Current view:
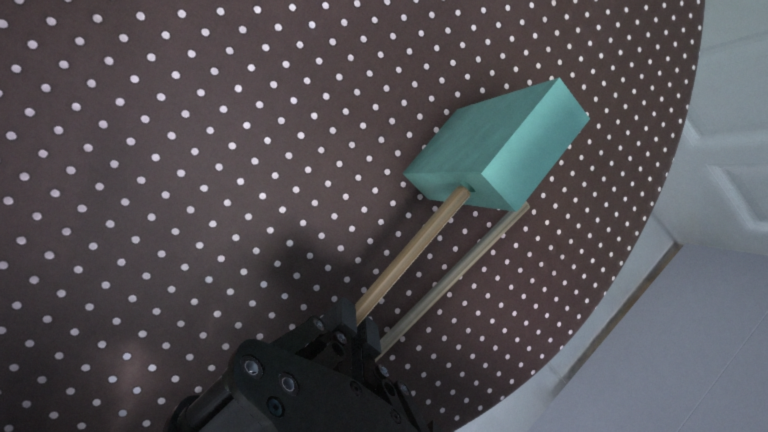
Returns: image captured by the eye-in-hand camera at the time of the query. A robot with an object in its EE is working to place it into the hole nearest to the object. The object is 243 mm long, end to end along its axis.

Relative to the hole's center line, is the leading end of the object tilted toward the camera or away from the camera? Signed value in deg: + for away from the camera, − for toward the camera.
-3.8

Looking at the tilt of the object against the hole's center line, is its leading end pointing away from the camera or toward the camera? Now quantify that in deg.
toward, 3.8°

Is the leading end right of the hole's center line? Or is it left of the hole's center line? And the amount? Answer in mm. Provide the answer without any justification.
0.0 mm

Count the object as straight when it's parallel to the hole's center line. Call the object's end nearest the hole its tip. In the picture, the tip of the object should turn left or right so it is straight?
left

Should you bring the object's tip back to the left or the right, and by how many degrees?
The left, 1.6°
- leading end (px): (465,188)
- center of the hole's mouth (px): (467,186)
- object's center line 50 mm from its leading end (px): (387,279)
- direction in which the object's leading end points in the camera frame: [0.66, -0.75, 0.07]
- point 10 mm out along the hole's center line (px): (453,204)
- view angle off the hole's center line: 71.1°
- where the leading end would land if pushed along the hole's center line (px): (468,185)
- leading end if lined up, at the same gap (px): (464,190)
